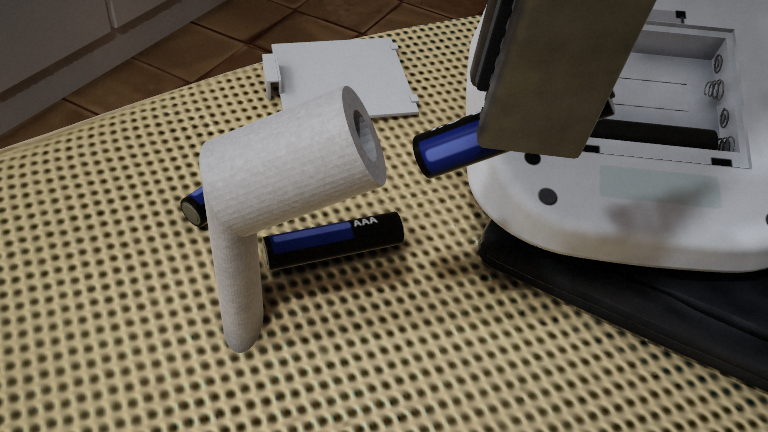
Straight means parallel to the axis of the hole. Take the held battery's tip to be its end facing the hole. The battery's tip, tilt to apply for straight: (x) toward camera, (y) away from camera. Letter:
x
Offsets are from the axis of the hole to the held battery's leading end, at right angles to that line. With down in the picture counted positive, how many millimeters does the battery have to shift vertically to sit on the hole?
-9.4 mm
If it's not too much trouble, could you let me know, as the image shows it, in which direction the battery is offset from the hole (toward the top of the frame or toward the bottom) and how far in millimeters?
Toward the bottom of the frame, 9.4 mm
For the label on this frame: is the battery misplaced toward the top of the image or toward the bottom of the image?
Bottom
